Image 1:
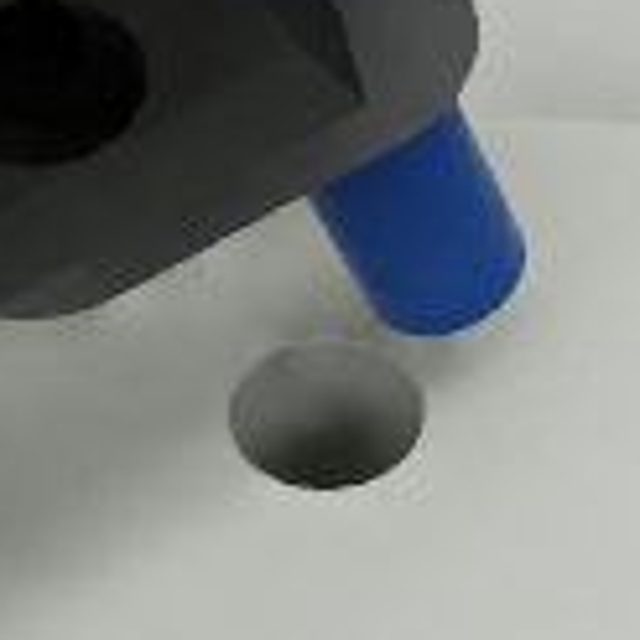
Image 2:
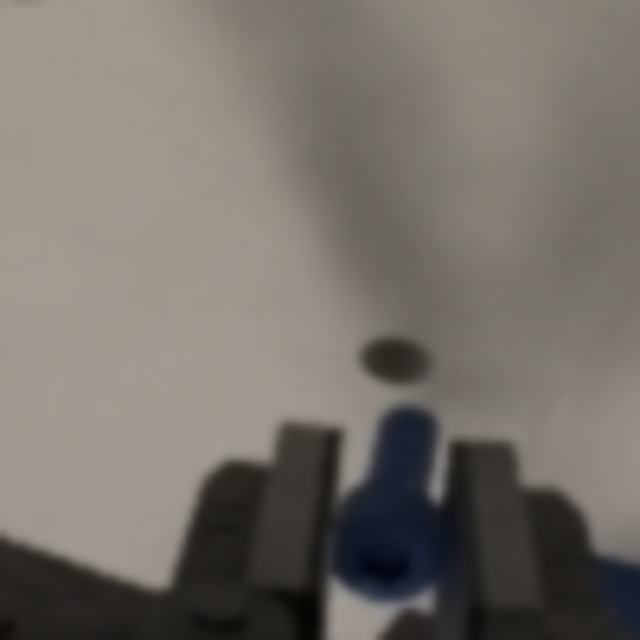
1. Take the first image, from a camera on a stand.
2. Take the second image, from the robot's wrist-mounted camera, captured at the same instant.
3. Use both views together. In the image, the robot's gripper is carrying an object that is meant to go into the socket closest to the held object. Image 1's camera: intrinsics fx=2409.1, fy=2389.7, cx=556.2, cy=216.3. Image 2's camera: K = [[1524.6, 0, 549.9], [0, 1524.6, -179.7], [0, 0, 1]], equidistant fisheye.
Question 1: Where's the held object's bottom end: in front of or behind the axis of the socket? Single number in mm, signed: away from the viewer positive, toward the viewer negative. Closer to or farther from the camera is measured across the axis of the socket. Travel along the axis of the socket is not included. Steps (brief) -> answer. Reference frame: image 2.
Image 2: leading end at (409, 429), socket at (396, 363)
Image 1: leading end at (448, 272), socket at (326, 409)
Let g be the gap along the axis, d the offset away from image 2's camera, and s the offset to the right in image 2
s ≈ 2.8 mm
In image 2 it looks 7.9 mm out along the axis: 0.78 g + 0.63 d - 0.01 s = 7.9
In image 1 it looks 5.7 mm across the axis (right is positive): 0.99 d - 0.13 s = 5.7
Solving: g = 5.2 mm, d = 6.1 mm
Final answer: 6.1
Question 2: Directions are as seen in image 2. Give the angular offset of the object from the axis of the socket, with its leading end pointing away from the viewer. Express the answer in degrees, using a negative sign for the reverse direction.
20
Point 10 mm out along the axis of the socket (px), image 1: (322, 265)
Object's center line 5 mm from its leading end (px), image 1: (413, 208)
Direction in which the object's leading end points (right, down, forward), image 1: [0.27, 0.58, 0.76]
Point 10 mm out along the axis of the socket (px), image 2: (385, 427)
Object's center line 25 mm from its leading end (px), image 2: (384, 552)
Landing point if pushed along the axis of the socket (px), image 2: (414, 396)
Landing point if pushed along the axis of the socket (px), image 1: (446, 345)
